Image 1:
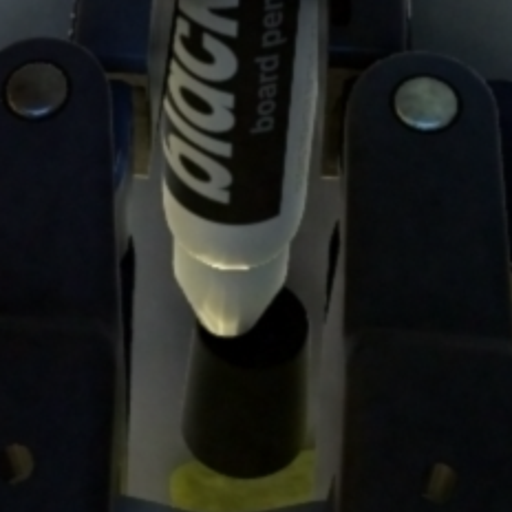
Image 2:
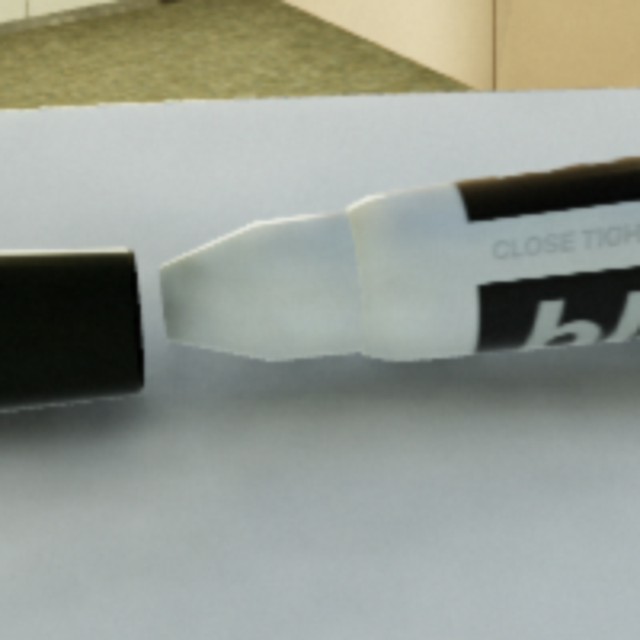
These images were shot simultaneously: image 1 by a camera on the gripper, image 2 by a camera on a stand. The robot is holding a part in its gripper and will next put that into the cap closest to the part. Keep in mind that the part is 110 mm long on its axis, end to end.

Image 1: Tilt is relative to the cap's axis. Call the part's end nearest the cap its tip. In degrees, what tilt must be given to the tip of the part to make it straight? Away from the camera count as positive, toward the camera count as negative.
-2.5°
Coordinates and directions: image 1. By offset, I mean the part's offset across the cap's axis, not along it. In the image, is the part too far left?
Yes
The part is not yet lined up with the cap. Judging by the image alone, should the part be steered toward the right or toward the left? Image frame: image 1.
Toward the right
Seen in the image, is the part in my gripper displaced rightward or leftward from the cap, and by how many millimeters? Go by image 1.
Leftward, 3.4 mm
